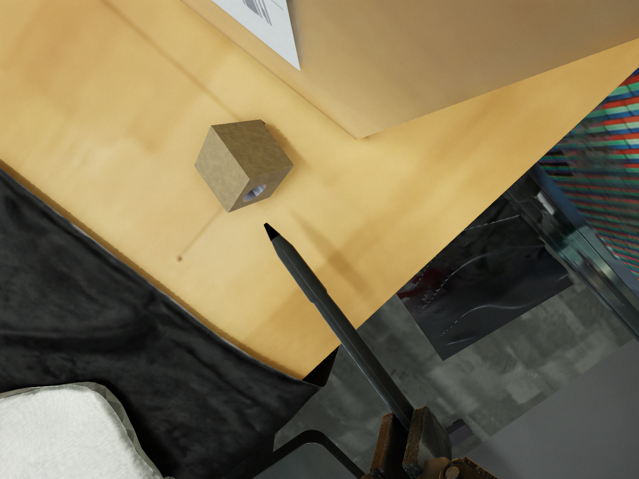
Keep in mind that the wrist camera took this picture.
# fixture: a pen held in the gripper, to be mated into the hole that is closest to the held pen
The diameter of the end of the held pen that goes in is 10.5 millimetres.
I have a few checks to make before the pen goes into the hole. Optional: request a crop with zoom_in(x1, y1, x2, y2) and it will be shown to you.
zoom_in(200, 160, 320, 280)
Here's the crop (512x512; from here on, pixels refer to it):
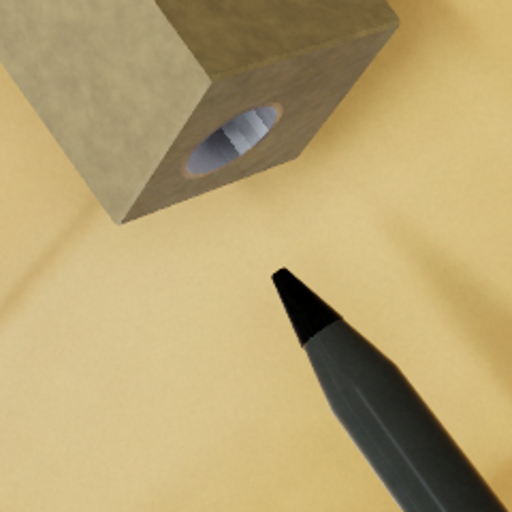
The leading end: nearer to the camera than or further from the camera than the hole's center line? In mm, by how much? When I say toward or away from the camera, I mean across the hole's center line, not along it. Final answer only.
2.7 mm nearer
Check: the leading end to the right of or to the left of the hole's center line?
Left
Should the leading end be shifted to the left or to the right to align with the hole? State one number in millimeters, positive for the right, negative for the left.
+5.0
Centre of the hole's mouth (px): (232, 140)
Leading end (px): (277, 272)
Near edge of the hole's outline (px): (222, 125)
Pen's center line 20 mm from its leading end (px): (371, 399)
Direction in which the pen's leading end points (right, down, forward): [-0.60, -0.80, 0.07]
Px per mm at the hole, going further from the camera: 2.5
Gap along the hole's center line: 18.2 mm
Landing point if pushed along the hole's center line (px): (195, 157)
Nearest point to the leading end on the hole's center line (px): (313, 253)
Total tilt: 1°
